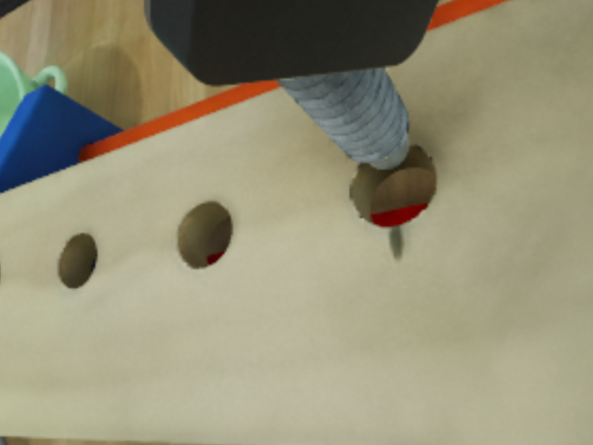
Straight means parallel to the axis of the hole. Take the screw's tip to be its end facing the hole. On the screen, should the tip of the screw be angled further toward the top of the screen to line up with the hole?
No
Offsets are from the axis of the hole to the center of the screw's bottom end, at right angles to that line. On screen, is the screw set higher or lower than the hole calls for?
higher
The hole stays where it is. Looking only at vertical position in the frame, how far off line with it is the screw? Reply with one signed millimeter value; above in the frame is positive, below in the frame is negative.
+5.5 mm
